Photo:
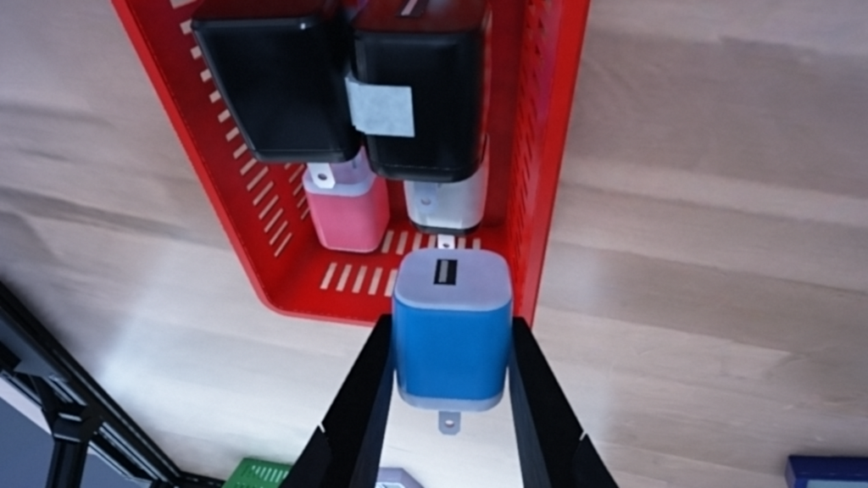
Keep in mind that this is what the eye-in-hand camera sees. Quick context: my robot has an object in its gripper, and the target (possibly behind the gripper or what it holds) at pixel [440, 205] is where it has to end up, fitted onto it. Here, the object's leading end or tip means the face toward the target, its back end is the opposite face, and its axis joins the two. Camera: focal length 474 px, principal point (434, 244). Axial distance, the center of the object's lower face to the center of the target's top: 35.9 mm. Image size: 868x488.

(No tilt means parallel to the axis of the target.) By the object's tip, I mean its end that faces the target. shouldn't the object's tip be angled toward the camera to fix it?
yes

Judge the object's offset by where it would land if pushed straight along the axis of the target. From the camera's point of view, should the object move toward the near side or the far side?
Toward the near side.

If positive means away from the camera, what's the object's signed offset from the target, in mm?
+1.8 mm

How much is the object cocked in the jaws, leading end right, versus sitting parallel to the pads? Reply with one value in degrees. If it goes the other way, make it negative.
2

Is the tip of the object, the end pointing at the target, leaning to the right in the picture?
No

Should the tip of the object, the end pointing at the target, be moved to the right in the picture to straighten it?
Yes
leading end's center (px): (454, 294)
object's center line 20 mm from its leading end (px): (451, 336)
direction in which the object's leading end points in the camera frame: [0.08, -0.47, 0.88]
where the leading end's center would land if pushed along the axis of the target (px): (469, 215)
